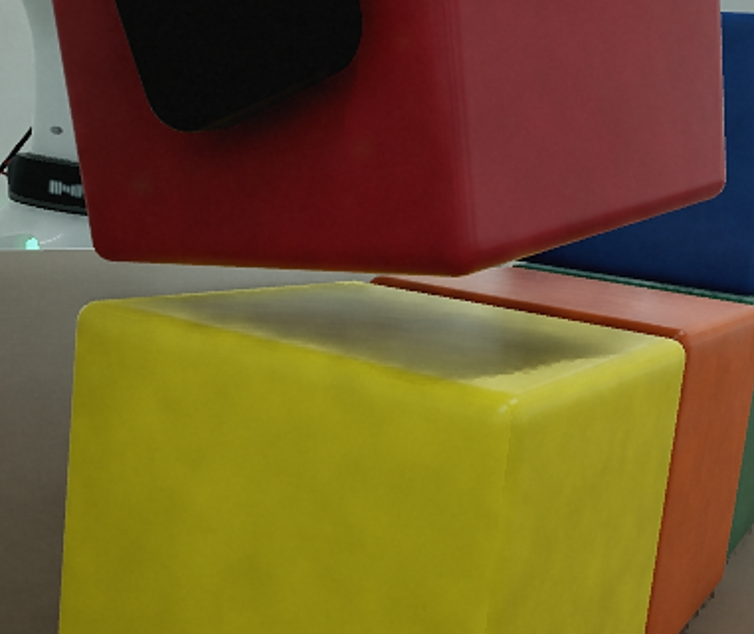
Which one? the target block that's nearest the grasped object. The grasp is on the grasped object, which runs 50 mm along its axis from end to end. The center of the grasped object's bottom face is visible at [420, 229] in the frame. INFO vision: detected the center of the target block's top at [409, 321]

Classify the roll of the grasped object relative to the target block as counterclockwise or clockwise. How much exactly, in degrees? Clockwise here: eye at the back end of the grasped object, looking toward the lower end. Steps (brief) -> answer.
Across its lower end, its midline runs from [266, 228] to [624, 231]
Matched to the target block, that would run from [244, 233] to [641, 225]
So it's rolled about 9° clockwise
Final answer: Clockwise, 9 deg
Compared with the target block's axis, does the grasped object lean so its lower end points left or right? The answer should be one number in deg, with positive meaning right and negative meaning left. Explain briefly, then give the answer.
Lower end at [420, 229]
20 mm back along its center line: [401, 38]
If it were straight, that would be at [441, 40]
The difference has a component of 38.8 px left
At about 9.57 px/mm, that's 38.8 / 9.57 = 4.1 mm
Its back end leans asin(4.1 / 20) = 12° that way, so its lower end points right
Final answer: +12
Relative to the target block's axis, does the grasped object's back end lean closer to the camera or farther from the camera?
Closer
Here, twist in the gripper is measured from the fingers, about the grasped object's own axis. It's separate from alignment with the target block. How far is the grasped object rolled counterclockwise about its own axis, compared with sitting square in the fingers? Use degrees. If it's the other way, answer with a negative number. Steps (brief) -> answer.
Across its lower end, its midline runs from [266, 228] to [624, 231]
Square in the fingers, that would run from [250, 231] to [636, 227]
So it's rolled about 6° clockwise
Final answer: -6
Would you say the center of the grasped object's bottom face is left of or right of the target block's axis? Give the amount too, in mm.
Right, 0.1 mm
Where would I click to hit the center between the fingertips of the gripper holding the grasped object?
[446, 113]
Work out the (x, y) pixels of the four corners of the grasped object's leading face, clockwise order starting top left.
[88, 264], [397, 201], [731, 196], [463, 283]
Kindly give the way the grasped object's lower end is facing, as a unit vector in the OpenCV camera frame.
[0.09, 0.97, 0.21]
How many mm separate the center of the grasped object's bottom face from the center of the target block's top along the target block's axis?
10.1 mm
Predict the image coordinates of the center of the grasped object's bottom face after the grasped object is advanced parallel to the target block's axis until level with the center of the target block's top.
[410, 321]
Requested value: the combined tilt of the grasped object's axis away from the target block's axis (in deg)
12 deg
